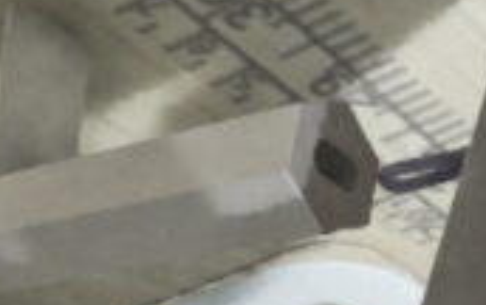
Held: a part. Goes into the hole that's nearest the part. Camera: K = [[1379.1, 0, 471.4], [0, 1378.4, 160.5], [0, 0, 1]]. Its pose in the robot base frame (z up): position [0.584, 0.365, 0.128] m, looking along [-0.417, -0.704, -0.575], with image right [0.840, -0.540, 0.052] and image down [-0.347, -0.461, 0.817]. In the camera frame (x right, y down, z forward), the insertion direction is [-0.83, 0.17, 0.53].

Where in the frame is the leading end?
(379, 183)
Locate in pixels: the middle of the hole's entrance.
(336, 165)
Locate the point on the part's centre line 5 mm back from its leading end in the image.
(420, 173)
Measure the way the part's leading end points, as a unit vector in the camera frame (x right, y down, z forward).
[-0.88, 0.22, 0.43]
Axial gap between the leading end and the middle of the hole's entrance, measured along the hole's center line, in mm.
3.9 mm
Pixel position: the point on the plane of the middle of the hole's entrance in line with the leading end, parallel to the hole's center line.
(350, 189)
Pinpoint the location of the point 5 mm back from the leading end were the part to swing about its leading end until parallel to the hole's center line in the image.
(418, 176)
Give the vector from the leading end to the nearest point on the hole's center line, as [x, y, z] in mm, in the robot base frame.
[0.3, 2.9, -1.4]
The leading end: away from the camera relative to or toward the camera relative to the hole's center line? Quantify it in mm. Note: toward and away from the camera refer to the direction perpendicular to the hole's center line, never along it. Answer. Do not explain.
Away, 1.5 mm
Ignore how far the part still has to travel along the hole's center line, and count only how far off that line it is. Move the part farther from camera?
No
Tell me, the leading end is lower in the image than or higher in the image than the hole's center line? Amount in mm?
Lower, 2.8 mm
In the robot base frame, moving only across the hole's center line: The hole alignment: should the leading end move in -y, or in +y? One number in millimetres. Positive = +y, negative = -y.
2.9
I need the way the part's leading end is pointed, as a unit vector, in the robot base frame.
[-0.99, 0.07, -0.11]
